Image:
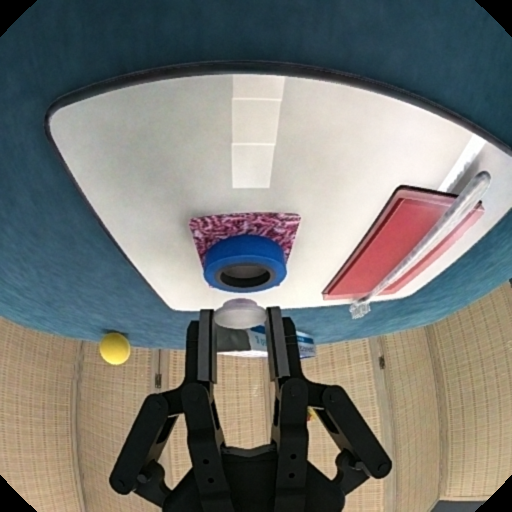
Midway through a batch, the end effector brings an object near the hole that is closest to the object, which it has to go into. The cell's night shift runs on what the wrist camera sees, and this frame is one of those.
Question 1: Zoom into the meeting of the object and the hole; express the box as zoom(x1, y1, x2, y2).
zoom(180, 230, 290, 340)
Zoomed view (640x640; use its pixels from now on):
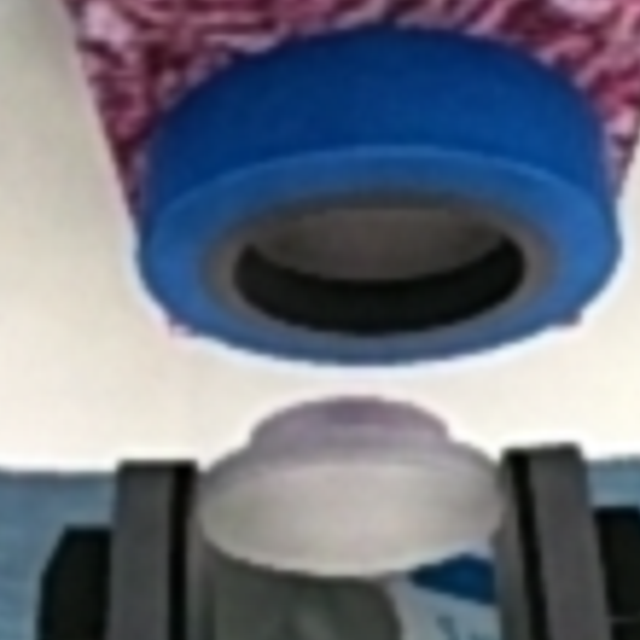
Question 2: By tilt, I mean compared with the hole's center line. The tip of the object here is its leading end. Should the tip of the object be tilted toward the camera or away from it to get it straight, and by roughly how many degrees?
Toward the camera, 6°
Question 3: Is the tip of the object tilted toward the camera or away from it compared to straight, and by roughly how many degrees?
Away from the camera, 6°
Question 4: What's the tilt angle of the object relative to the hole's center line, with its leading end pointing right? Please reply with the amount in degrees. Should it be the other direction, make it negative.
-1
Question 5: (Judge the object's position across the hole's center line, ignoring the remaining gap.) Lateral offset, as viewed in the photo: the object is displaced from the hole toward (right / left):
Left
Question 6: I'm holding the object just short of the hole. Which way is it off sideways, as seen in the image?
Left.
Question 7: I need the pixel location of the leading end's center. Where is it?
x=349, y=441
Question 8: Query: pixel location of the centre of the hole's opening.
x=379, y=277
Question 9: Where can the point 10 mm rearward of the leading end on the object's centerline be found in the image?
x=353, y=539
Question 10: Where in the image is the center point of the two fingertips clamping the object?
x=353, y=555
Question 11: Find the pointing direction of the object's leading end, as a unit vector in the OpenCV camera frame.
[-0.07, -0.80, 0.60]
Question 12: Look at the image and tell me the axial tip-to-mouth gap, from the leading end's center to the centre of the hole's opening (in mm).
18.8 mm
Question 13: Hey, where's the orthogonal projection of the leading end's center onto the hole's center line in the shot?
x=386, y=450
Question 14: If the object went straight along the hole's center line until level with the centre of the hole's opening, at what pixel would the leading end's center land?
x=344, y=265
